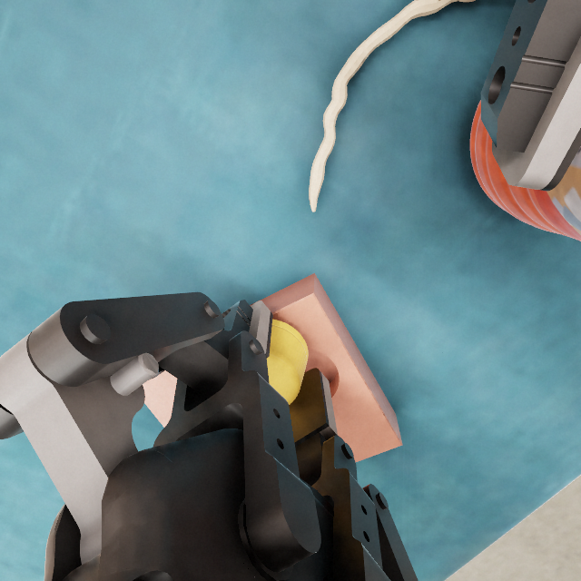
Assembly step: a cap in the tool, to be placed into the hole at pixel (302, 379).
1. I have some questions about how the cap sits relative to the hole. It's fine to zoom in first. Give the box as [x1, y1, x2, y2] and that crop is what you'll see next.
[140, 240, 390, 490]
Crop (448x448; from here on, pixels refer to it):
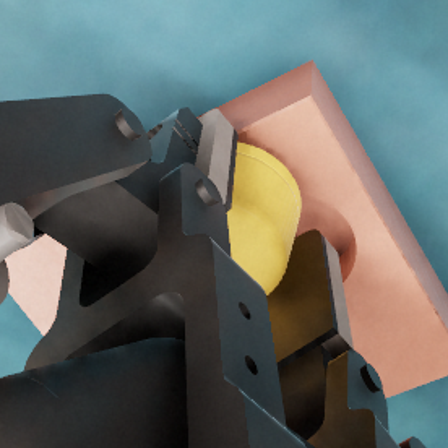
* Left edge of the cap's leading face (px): [170, 186]
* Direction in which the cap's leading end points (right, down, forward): [0.17, -0.46, 0.87]
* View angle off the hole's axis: 34 degrees
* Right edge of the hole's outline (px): [355, 258]
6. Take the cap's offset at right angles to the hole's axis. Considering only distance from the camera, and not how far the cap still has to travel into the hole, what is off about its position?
It is too close to the camera
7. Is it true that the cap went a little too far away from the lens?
No
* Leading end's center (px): [234, 199]
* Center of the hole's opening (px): [291, 249]
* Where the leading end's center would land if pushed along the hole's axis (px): [238, 183]
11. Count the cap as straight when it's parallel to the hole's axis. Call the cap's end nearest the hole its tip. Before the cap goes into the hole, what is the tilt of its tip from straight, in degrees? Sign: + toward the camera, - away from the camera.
+5°
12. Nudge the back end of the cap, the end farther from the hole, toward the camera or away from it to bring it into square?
Toward the camera
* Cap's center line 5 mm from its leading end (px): [230, 211]
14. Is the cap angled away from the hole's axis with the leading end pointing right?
Yes
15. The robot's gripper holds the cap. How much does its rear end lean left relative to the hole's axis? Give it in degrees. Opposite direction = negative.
5
